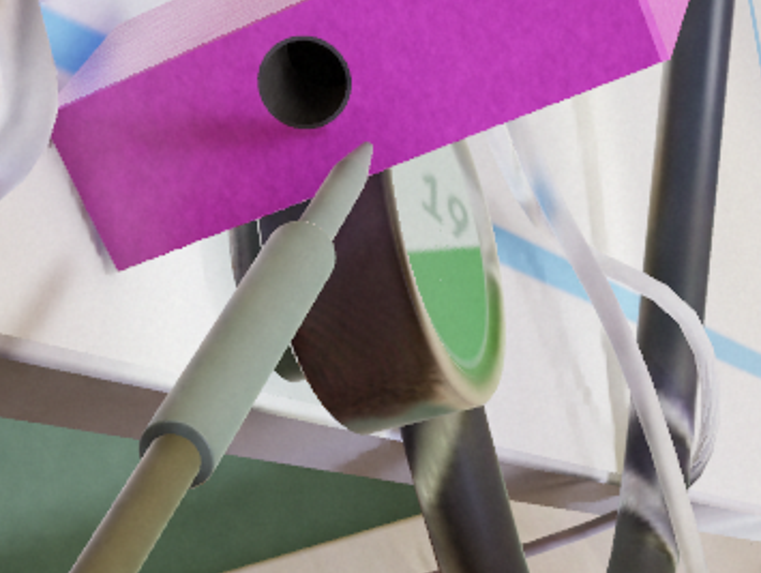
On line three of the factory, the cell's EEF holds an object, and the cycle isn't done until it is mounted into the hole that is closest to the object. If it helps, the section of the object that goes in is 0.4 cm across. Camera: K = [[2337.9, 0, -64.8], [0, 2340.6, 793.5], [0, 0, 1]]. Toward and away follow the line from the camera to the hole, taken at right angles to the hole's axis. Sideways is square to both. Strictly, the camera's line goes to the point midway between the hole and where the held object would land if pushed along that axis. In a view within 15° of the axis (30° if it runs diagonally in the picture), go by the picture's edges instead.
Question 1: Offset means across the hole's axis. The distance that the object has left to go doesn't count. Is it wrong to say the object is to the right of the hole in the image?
No
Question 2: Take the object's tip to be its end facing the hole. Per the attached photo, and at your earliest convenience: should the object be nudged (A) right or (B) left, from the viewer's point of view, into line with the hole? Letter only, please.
B
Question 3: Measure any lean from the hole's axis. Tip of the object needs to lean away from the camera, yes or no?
Yes
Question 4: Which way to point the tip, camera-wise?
Away from the camera.
